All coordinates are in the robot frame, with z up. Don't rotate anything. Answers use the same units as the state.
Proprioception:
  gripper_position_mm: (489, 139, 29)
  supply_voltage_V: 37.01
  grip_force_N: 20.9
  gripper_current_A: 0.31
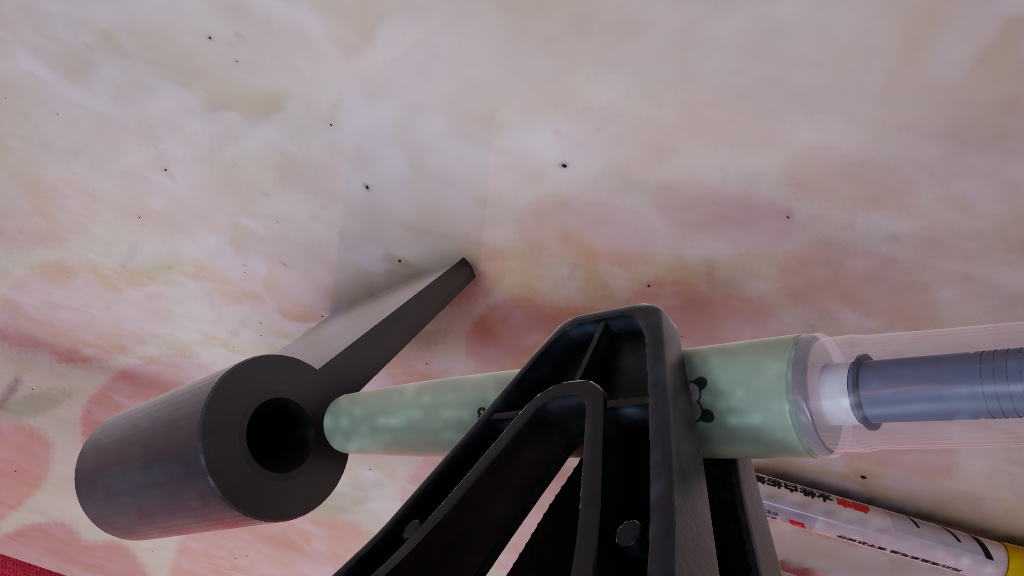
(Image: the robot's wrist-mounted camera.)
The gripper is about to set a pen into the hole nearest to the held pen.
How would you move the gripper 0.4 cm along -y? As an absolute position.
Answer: (489, 135, 29)
